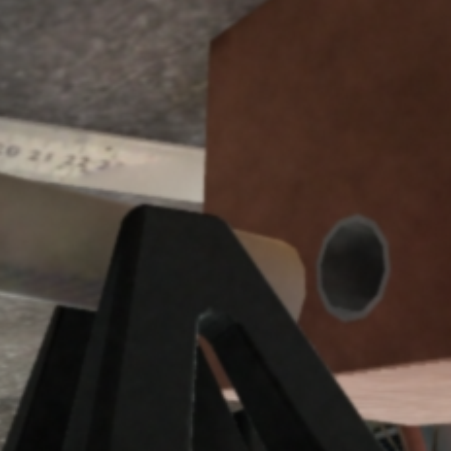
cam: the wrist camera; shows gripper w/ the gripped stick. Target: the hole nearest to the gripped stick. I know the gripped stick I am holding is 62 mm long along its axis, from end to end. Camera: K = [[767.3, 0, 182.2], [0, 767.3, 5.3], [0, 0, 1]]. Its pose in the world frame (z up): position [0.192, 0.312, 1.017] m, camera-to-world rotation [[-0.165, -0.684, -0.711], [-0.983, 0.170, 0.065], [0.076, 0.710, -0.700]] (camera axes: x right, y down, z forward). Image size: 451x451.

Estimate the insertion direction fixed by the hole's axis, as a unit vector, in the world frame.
[-0.68, -0.74, 0.00]
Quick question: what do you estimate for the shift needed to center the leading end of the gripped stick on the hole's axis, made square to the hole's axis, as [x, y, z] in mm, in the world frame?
[-0.6, 0.5, -7.4]
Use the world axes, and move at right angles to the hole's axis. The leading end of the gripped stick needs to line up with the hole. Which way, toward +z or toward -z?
-z
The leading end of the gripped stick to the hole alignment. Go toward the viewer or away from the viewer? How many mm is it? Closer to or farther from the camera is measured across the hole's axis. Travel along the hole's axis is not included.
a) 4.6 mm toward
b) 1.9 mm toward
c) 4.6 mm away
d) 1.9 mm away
c
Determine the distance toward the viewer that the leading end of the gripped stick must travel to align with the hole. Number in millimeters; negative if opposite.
-4.6
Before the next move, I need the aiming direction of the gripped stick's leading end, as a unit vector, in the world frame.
[-0.66, -0.75, -0.01]
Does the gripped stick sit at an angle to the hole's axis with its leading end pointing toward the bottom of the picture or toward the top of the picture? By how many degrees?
1° up
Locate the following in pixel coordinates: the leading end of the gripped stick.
(275, 290)
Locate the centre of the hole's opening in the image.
(351, 267)
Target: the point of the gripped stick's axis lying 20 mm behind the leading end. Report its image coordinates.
(156, 265)
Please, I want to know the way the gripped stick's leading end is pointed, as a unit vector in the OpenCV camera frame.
[0.85, 0.32, 0.43]
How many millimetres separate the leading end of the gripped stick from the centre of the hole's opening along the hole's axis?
17.9 mm
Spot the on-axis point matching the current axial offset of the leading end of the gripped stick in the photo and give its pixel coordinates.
(264, 245)
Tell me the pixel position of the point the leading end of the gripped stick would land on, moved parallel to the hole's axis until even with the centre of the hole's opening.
(365, 310)
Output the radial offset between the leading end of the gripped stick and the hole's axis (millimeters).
7.4
